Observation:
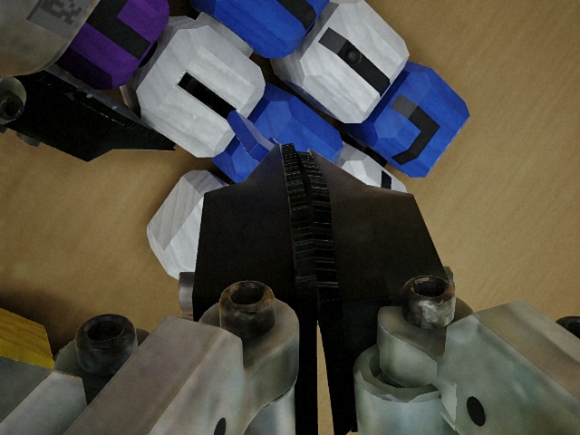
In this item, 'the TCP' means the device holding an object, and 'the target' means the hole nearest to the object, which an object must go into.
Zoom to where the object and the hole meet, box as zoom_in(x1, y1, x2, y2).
zoom_in(140, 30, 300, 190)
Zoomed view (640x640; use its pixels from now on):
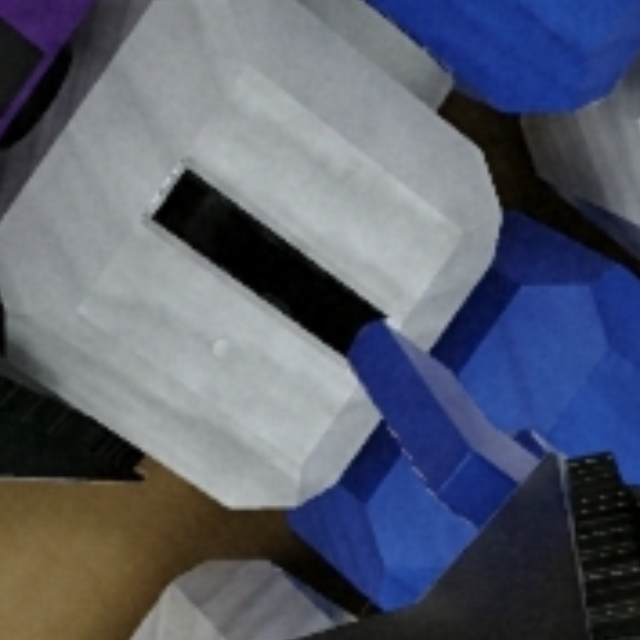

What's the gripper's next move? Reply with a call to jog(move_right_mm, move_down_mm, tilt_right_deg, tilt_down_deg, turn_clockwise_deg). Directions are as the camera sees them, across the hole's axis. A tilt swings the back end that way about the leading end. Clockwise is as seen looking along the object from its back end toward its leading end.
jog(-1.0, -1.2, 8, -4, 0)

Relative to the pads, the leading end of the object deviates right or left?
left
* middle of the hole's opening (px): [274, 270]
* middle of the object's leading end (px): [458, 402]
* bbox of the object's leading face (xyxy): [342, 309, 569, 489]
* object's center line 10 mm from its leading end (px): [506, 468]
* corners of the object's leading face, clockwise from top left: [366, 309], [569, 460], [545, 489], [342, 340]
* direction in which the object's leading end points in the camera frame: [-0.29, -0.45, 0.84]
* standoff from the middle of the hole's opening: 27.7 mm
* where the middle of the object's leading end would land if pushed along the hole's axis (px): [290, 287]
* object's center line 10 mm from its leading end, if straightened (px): [532, 452]
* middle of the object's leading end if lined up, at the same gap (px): [441, 383]
